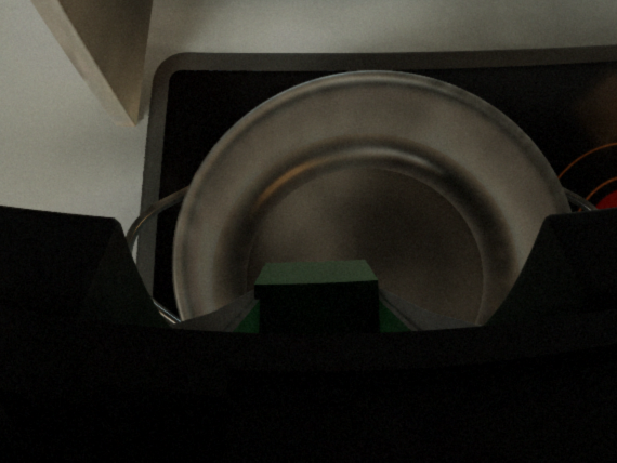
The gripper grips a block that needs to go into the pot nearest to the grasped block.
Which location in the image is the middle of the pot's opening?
(381, 254)
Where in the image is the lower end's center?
(318, 326)
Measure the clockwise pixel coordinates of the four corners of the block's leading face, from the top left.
(265, 262), (364, 259), (369, 387), (271, 390)
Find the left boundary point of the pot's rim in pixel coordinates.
(181, 251)
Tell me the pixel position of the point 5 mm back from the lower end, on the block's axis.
(318, 331)
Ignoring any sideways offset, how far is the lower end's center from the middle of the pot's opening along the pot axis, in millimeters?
Can't tell exactly when looking along the axis: roughly 0 to 11 mm. A side view would help.
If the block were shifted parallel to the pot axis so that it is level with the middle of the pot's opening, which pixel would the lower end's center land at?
(317, 328)
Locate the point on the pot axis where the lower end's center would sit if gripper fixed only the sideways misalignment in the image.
(384, 250)
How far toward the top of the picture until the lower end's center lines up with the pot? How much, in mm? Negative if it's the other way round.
22
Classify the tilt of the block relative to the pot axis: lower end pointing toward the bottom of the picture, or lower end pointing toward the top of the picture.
Up
